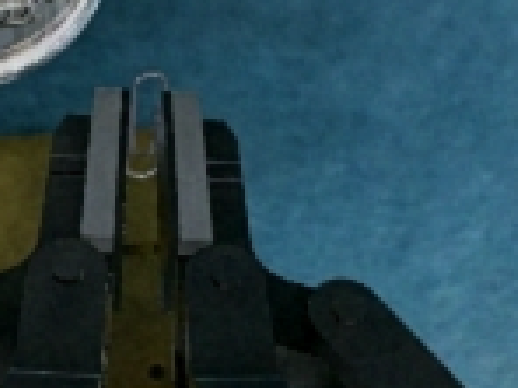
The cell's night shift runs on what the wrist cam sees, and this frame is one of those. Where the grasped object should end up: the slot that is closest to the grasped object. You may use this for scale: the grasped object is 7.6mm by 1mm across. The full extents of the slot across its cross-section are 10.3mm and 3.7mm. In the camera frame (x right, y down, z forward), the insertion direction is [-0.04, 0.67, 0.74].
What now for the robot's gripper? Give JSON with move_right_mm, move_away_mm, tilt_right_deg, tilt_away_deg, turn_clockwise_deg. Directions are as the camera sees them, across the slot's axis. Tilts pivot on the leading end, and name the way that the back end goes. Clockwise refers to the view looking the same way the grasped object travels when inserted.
{"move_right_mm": 0.1, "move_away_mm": -0.2, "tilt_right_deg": 0, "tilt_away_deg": 2, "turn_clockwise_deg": 1}

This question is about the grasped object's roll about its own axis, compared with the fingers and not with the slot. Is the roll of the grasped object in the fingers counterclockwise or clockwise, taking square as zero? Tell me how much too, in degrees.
Hard to tell from this view: probably between 0° and 33° counterclockwise. I'd look again from closer, or from another side.
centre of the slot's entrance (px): (136, 249)
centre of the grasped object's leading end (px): (141, 176)
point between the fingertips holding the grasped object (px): (144, 149)
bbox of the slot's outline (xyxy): [115, 242, 158, 256]
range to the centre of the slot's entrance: 17.6 cm
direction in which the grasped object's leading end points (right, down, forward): [-0.04, 0.65, 0.76]
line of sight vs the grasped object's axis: 42°
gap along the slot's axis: 25 mm
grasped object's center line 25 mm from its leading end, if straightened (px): (147, 85)
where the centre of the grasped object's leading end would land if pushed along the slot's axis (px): (136, 248)
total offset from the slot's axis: 0 mm
